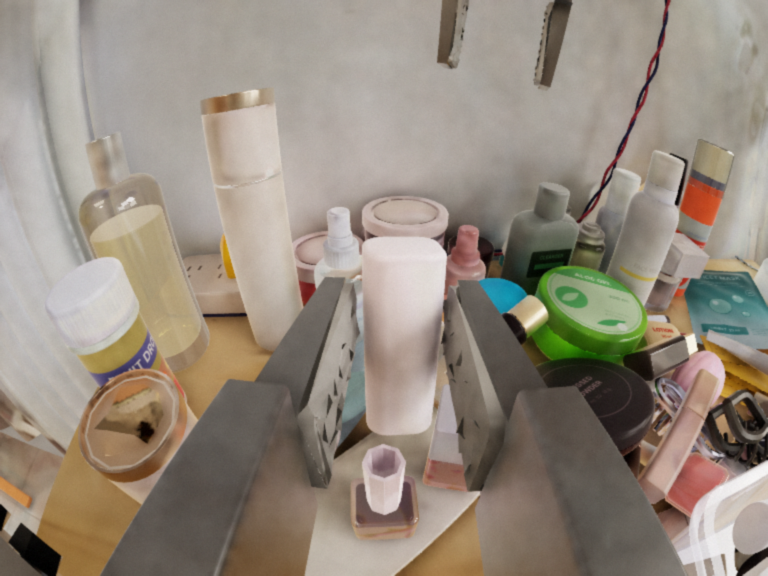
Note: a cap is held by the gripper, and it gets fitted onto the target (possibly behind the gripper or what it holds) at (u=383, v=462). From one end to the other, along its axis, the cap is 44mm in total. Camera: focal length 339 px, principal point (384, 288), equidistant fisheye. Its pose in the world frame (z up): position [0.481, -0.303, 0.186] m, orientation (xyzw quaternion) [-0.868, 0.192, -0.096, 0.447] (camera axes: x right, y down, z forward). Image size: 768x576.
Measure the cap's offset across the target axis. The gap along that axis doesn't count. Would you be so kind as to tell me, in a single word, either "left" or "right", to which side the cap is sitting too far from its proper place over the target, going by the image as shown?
right

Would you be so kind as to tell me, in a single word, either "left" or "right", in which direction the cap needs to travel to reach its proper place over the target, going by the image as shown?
left

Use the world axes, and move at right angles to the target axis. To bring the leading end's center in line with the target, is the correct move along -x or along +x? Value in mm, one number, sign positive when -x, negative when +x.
3

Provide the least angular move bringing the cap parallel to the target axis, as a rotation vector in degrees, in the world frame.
[12, -6, 0]

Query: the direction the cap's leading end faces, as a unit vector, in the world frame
[-0.11, -0.21, -0.97]

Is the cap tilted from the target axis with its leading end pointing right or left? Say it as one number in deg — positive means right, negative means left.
0

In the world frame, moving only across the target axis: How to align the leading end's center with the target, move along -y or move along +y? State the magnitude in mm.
2 mm +y

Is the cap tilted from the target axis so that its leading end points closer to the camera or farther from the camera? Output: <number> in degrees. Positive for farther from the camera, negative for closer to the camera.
-14

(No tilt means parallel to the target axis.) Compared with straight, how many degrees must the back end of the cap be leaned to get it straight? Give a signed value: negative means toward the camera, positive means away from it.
-14°

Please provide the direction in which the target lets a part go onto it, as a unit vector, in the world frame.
[0.00, 0.00, -1.00]

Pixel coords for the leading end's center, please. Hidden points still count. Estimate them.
(397, 413)

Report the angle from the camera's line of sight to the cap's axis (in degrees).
47

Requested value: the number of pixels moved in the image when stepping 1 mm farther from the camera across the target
2.7

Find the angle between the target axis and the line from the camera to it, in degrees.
25

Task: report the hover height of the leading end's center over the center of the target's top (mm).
31

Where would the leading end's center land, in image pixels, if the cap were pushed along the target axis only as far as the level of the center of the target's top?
(395, 463)
